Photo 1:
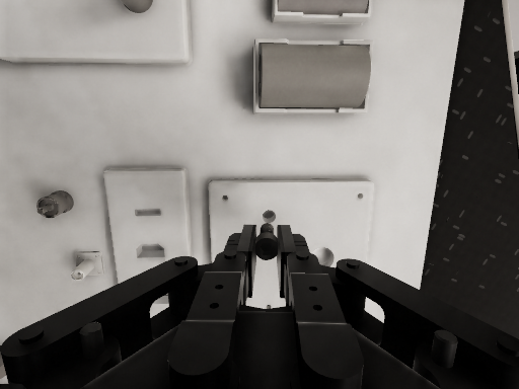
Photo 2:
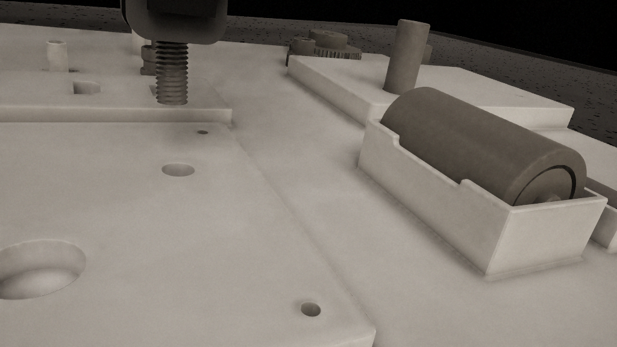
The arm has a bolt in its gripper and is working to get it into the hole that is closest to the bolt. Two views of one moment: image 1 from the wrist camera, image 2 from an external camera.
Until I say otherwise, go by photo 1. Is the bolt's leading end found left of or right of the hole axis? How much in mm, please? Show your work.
Leading end at [267, 229], hole at [268, 216]
Gap along the axis ≈ 18.9 mm
Pushed straight in, it lands at [264, 219]
Its miss has a component of 4.7 px left
Scale that way ≈ 1.49 px/mm
Offset = 4.7 / 1.49 = 3.2 mm
So: left, 3.2 mm
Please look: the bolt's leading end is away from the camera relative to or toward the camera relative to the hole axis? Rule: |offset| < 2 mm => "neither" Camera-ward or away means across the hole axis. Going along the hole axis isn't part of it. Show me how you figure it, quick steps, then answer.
Photo 1: leading end at [267, 229], hole at [268, 216]
Photo 2: leading end at [171, 101], hole at [178, 169]
Let g be the gap along the axis, d the offset away from photo 1's camera, and s the offset to the right in photo 1
s ≈ -3.2 mm
In photo 1 it looks 7.1 mm out along the axis: 0.33 g + 0.94 d + 0.02 s = 7.1
In photo 2 it looks 18.1 mm out along the axis: 0.9 g - 0.17 d - 0.39 s = 18.1
Solving: g = 18.9 mm, d = 1.0 mm
So: neither
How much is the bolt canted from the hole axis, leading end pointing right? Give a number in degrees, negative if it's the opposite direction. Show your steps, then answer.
Leading end at [267, 229]
20 mm back along its center line: [266, 242]
If it were straight, that would be at [270, 242]
The difference has a component of 3.2 px left
At about 1.84 px/mm, that's 3.2 / 1.84 = 1.7 mm
Its back end leans asin(1.7 / 20) = 5° that way, so its leading end points right
So: 5
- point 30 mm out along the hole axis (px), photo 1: [273, 233]
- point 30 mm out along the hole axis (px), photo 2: [181, 63]
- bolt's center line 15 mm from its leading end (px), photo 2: [172, 44]
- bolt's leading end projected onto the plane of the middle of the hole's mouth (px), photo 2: [170, 165]
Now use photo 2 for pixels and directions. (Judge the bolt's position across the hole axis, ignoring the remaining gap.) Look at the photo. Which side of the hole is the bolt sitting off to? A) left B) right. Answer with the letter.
A
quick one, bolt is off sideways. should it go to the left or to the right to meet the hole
to the right
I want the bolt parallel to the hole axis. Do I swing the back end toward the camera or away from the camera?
toward
